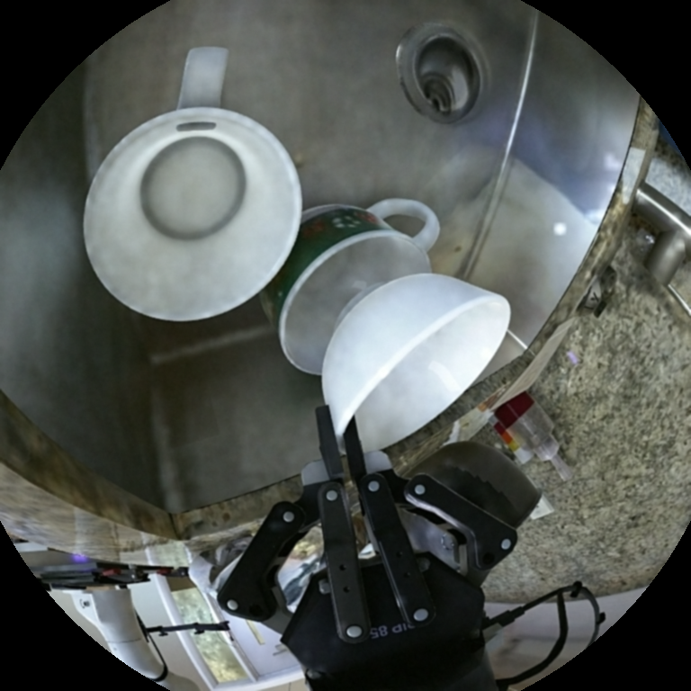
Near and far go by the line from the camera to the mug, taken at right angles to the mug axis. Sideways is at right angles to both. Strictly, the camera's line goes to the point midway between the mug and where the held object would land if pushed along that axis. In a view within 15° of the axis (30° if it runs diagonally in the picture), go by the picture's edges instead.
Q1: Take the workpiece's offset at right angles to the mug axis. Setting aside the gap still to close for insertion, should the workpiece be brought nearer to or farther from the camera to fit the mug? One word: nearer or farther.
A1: nearer
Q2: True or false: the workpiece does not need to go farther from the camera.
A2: True
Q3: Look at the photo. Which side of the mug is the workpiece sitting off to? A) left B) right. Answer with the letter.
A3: B
